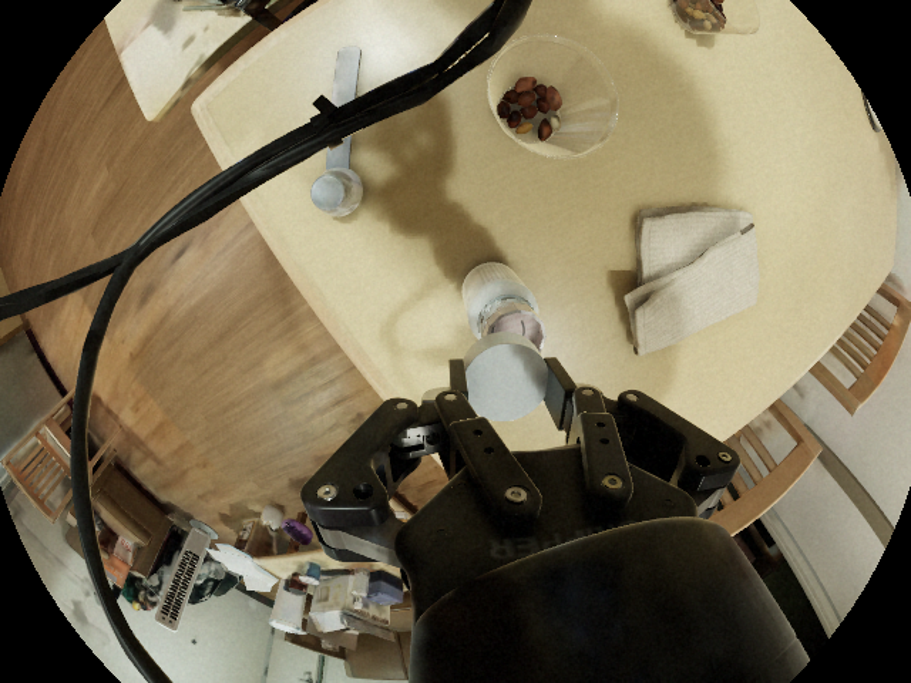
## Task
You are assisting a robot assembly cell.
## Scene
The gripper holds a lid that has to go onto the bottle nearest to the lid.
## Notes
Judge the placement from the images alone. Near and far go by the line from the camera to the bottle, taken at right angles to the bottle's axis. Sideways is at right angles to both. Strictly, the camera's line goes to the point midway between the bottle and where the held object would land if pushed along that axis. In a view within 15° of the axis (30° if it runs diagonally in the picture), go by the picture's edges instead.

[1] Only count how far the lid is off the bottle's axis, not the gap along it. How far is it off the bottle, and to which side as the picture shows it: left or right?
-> 14.6 mm to the left

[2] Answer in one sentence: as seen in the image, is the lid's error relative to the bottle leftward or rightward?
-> Its error is leftward.

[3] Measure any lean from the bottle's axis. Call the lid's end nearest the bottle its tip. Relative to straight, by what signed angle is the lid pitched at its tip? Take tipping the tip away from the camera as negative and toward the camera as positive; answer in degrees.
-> -7°

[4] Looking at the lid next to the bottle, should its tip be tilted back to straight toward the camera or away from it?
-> Its tip should be tilted back toward the camera.

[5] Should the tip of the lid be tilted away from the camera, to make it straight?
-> No
